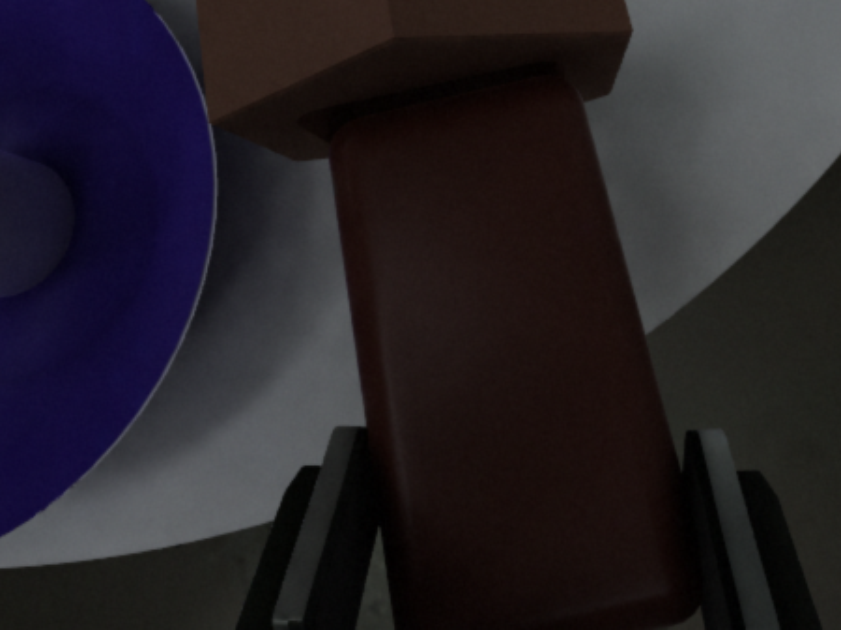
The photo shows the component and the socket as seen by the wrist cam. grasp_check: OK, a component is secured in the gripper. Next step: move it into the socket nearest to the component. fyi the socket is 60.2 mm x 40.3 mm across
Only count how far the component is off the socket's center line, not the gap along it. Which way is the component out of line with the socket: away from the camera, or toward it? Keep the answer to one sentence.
It is out of line toward the camera.
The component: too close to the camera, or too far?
Too close
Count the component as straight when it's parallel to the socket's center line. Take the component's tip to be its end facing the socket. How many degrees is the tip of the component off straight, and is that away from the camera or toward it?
3°, away from the camera
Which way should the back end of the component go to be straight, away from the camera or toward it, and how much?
Away from the camera, 3 degrees.
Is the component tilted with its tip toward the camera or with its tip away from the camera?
It's tilted 3° with its tip away from the camera.
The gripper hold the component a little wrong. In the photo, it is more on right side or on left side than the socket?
Right side
